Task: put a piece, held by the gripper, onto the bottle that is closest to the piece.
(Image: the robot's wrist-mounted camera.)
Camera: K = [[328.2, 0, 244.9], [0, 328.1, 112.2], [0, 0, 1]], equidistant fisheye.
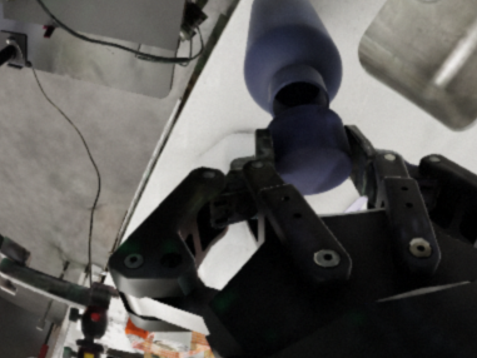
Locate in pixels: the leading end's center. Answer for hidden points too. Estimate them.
[304, 132]
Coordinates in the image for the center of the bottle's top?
[299, 105]
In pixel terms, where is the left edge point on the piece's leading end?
[265, 139]
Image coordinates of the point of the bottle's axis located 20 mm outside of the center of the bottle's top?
[302, 124]
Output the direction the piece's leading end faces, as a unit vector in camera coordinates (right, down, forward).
[-0.02, -0.71, 0.71]
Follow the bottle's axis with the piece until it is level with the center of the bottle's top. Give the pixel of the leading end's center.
[300, 108]
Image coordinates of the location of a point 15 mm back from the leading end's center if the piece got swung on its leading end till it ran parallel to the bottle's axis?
[307, 149]
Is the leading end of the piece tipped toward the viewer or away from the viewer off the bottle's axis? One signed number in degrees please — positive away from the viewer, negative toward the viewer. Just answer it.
-13
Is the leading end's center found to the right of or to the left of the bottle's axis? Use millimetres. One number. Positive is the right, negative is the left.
0.1
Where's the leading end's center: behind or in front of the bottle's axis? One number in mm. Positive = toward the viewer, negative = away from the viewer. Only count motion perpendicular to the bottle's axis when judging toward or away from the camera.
-1.6
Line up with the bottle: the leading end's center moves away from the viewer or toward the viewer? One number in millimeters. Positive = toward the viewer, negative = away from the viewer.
1.6
